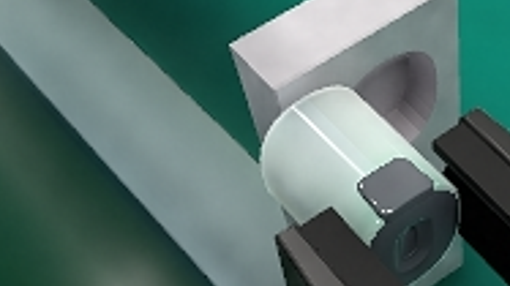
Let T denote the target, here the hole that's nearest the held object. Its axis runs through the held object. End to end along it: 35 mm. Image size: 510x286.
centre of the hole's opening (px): [389, 111]
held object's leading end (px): [313, 145]
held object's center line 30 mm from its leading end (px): [397, 229]
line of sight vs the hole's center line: 54.3 degrees
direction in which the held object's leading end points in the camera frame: [-0.60, -0.65, 0.47]
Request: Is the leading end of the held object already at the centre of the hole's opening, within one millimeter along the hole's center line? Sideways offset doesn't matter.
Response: yes
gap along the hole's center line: 0.3 mm
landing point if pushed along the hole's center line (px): [313, 144]
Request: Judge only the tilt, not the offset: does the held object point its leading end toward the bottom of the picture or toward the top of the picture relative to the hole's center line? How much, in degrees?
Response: down, 0.9 degrees
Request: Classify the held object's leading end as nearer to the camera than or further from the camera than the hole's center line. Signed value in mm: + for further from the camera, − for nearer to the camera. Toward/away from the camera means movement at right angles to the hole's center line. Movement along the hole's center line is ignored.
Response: -12.0
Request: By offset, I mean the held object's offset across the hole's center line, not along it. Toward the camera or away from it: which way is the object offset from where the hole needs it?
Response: Toward
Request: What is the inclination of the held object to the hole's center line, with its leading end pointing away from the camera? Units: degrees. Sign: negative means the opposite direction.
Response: -0.2
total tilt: 0.9 degrees
